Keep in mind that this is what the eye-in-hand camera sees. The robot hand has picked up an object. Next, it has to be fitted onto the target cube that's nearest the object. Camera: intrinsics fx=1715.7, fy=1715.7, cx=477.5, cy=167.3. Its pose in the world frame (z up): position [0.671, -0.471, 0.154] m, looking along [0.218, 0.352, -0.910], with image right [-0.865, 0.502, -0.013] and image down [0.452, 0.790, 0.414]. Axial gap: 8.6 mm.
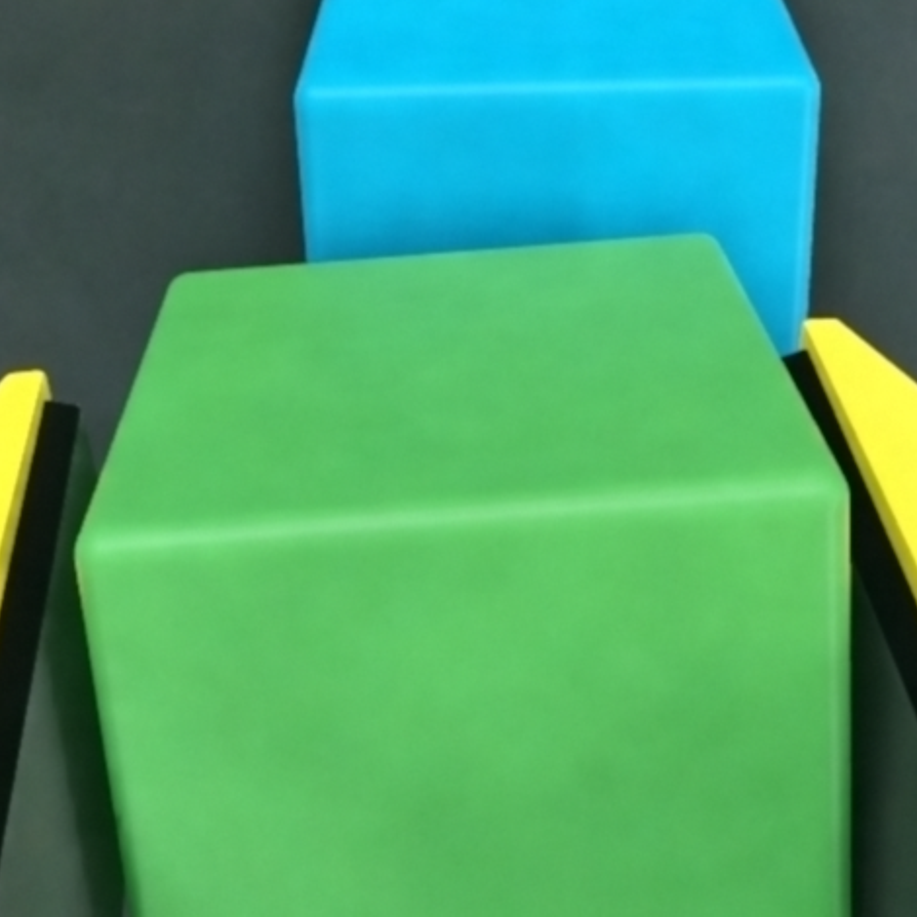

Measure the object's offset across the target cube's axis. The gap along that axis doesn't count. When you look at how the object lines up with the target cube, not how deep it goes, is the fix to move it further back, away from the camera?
No
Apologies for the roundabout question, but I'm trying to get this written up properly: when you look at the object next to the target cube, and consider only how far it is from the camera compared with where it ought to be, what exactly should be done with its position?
Move it closer to the camera
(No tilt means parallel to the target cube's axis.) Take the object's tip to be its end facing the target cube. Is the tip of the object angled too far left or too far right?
Too far left
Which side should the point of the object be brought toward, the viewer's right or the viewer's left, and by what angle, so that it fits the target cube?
The viewer's right, 3°
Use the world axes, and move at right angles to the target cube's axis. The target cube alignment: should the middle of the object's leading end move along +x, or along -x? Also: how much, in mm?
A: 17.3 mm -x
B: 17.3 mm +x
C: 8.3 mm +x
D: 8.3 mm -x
D
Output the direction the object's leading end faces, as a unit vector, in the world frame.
[0.11, 0.09, -0.99]
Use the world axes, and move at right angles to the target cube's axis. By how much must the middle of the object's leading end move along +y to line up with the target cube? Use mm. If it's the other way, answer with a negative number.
-3.1
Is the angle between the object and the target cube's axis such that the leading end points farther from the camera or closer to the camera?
farther
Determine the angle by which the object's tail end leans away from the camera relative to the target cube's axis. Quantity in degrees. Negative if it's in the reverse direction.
-8
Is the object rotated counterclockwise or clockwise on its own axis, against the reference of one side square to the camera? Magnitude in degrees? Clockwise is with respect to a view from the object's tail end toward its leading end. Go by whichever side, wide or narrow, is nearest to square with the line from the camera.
0°
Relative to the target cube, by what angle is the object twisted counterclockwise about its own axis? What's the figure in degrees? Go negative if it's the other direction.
2
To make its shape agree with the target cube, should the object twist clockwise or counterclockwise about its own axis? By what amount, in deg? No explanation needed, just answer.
2° clockwise
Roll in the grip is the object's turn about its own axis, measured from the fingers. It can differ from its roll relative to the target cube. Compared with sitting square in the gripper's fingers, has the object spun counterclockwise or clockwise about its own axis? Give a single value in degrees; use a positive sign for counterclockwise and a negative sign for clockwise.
1
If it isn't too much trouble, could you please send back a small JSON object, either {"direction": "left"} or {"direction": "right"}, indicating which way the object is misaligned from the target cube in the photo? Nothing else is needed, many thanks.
{"direction": "left"}
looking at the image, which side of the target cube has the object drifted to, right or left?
left
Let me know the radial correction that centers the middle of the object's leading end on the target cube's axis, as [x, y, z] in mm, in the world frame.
[-8.3, -3.1, 0.0]
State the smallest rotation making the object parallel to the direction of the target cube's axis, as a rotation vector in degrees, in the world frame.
[-5, 7, 0]
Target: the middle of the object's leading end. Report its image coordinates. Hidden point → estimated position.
(463,494)
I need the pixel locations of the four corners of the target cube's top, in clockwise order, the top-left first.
(288,85), (826,74), (799,520), (323,526)
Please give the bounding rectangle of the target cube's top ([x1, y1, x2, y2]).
[288, 74, 826, 526]
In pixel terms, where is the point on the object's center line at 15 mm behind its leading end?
(473,639)
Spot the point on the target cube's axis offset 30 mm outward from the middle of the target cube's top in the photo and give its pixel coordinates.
(579,650)
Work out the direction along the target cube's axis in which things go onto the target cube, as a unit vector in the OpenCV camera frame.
[0.01, -0.41, 0.91]
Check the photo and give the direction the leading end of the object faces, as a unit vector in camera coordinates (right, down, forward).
[-0.04, -0.29, 0.96]
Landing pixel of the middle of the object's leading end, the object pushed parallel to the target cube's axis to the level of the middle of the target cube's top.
(465,412)
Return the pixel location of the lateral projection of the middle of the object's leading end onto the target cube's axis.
(563,392)
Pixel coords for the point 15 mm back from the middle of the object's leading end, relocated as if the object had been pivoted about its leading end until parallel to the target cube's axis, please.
(456,673)
